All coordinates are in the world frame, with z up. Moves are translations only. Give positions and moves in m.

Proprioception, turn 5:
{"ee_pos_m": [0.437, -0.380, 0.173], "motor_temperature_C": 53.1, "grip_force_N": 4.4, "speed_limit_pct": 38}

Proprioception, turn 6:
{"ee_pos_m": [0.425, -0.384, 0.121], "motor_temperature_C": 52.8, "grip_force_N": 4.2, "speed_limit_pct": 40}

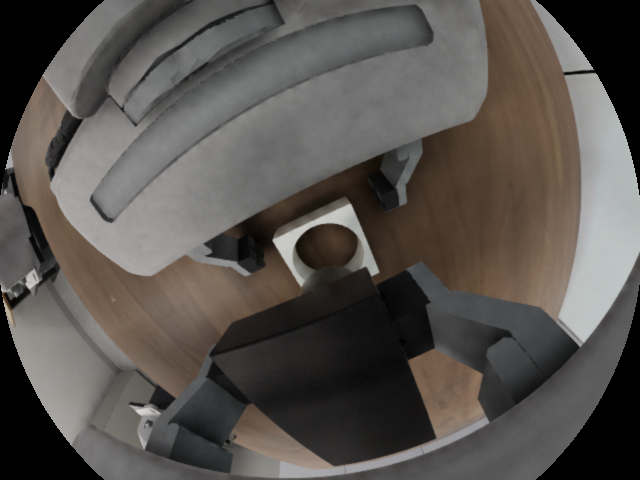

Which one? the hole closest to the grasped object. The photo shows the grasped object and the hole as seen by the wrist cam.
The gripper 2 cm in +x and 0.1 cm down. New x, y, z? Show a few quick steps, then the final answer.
Now at [0.425, -0.384, 0.121]
Move by [0.020, 0.000, -0.001]
x: 0.425 + 0.020 = 0.445
y: -0.384 + 0.000 = -0.384
z: 0.121 - 0.001 = 0.120
So: [0.445, -0.384, 0.120]

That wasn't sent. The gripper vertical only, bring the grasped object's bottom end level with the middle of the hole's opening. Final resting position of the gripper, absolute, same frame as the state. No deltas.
[0.425, -0.384, 0.102]
